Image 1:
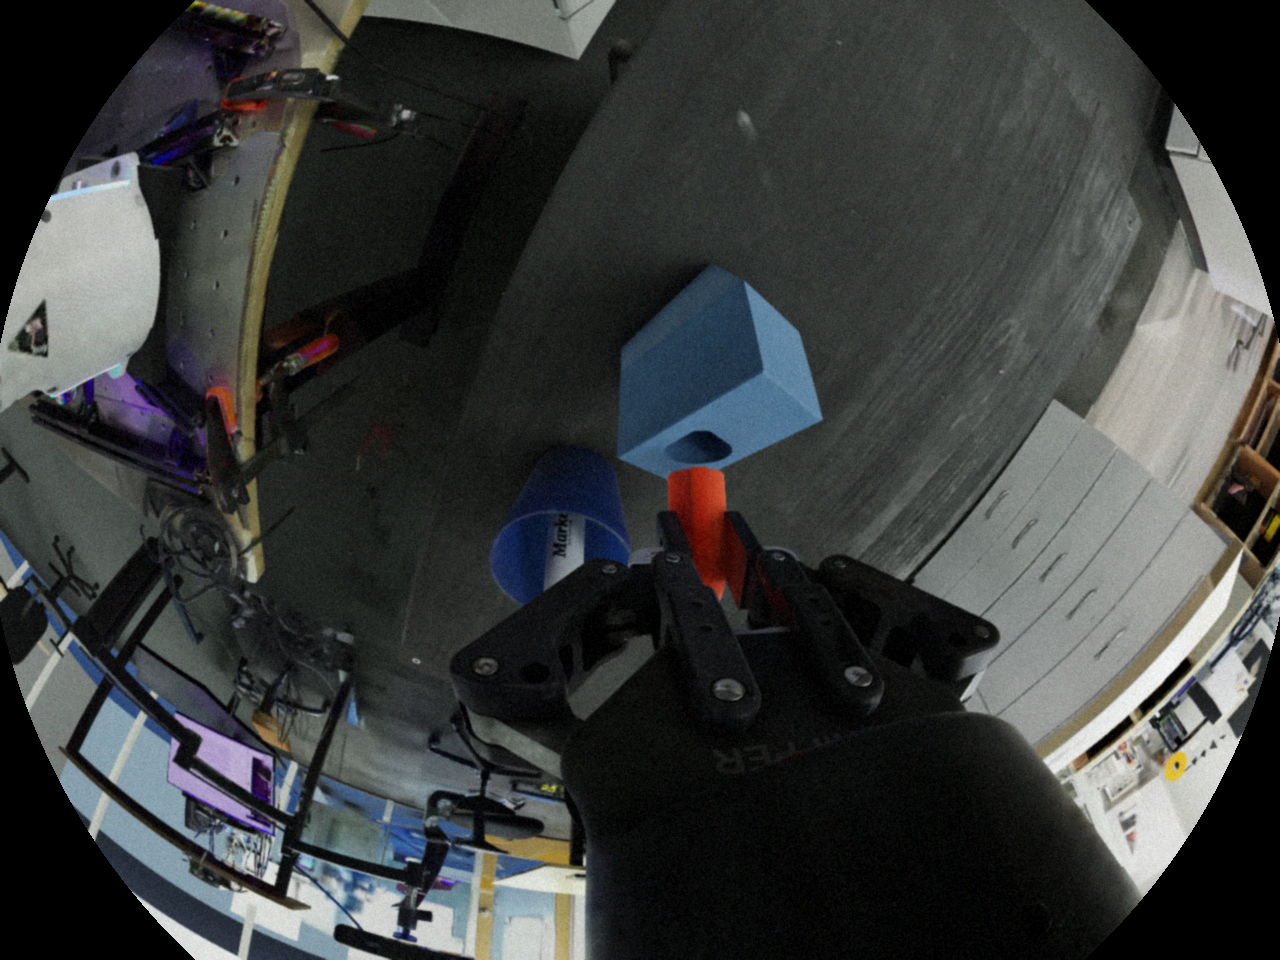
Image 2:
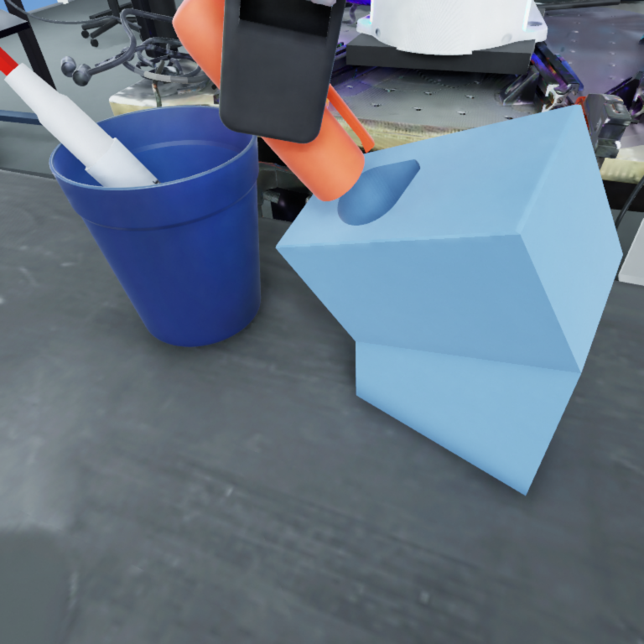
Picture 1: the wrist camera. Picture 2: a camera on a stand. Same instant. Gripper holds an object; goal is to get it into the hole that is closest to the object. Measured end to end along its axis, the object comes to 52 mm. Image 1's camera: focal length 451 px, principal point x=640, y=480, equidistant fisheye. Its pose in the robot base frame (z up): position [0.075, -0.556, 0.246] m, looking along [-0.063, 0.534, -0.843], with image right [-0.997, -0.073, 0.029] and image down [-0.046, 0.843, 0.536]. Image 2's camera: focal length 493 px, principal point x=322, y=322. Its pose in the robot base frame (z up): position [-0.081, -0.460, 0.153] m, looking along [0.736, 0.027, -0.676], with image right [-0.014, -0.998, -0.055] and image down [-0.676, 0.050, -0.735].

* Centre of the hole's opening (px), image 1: x=698, y=450
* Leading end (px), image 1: x=695, y=474
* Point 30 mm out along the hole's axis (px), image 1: x=702, y=518
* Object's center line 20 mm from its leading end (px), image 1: x=698, y=522
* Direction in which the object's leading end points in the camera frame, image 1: [-0.01, -0.93, 0.36]
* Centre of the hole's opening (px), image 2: x=372, y=192
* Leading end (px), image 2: x=341, y=172
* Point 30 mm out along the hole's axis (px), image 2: x=311, y=95
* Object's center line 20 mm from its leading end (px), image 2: x=291, y=114
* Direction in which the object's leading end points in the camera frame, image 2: [0.64, 0.54, 0.55]
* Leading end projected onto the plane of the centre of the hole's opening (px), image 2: x=359, y=198
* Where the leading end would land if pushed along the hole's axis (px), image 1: x=694, y=455
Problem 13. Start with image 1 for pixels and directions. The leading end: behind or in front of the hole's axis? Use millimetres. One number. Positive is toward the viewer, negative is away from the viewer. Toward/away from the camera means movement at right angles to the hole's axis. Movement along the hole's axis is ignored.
-4
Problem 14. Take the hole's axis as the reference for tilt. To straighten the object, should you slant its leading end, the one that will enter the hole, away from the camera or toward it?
away
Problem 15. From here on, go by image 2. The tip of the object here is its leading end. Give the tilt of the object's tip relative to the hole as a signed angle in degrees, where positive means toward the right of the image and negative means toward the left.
+7°
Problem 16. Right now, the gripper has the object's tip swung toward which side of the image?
Right
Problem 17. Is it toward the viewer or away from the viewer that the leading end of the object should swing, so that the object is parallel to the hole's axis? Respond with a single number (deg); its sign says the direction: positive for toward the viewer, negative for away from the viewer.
0
